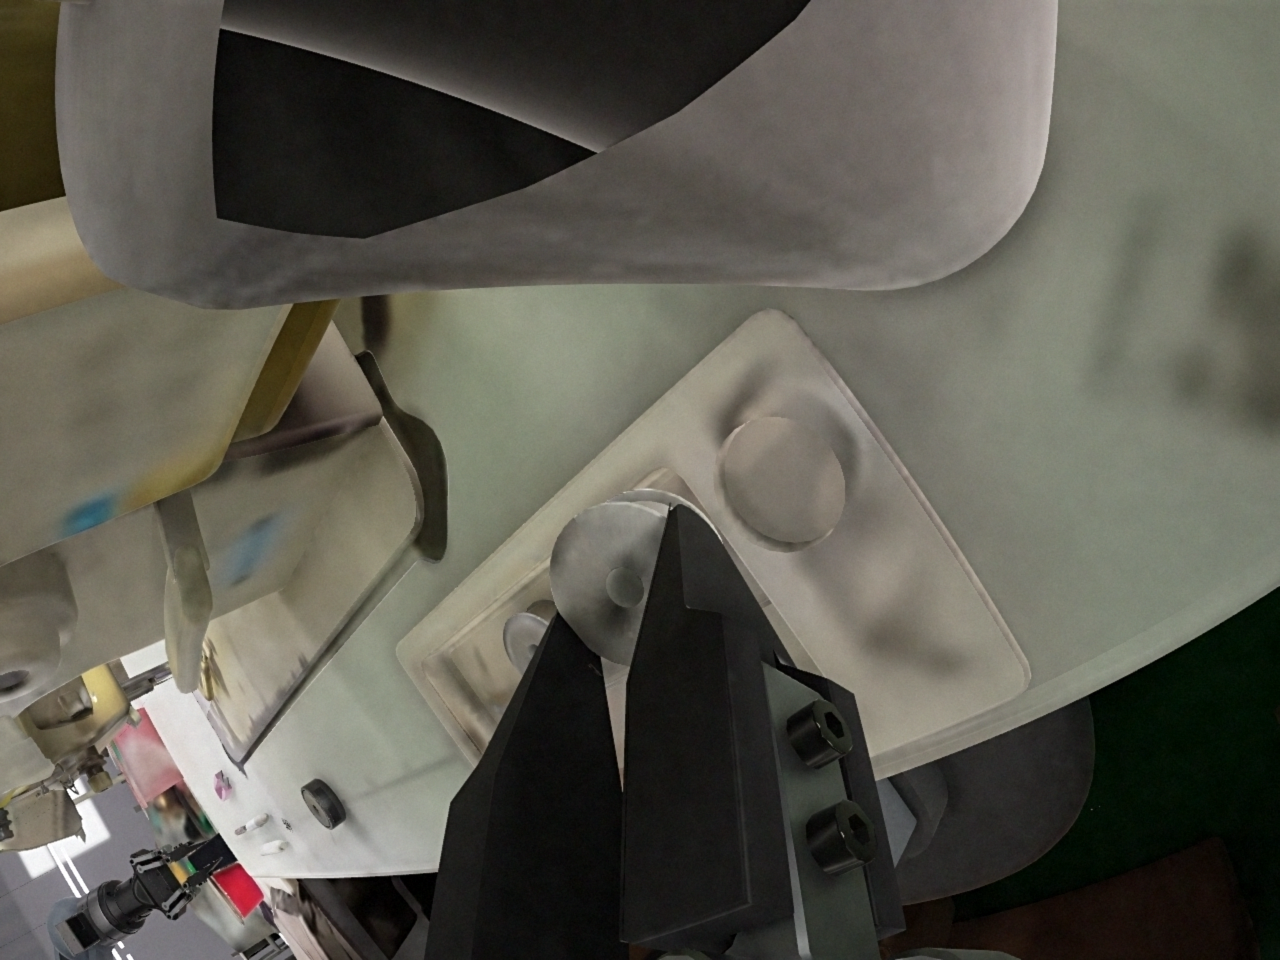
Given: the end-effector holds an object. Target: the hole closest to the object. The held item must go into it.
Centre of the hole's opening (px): x=776, y=486
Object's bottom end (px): x=652, y=566
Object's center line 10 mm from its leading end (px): x=625, y=586
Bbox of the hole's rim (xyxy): [713, 417, 844, 552]
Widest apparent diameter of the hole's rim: 142 px
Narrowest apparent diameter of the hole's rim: 126 px
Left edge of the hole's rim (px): x=712, y=474
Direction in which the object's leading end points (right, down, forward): [0.41, -0.18, 0.89]
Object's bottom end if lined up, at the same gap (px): x=701, y=550
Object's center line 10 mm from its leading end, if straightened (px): x=618, y=592
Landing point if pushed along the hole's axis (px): x=735, y=502
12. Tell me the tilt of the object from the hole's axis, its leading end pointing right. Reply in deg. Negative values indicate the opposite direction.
-7
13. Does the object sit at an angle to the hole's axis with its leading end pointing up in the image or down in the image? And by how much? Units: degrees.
Down, 7 degrees
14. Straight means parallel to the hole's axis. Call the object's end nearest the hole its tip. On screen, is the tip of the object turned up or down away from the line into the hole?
down
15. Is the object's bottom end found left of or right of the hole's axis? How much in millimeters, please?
Left, 8.5 mm
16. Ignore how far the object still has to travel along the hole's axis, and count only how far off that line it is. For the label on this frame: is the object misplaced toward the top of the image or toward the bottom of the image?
Bottom
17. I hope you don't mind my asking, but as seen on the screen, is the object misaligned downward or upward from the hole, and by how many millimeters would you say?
Downward, 5.0 mm
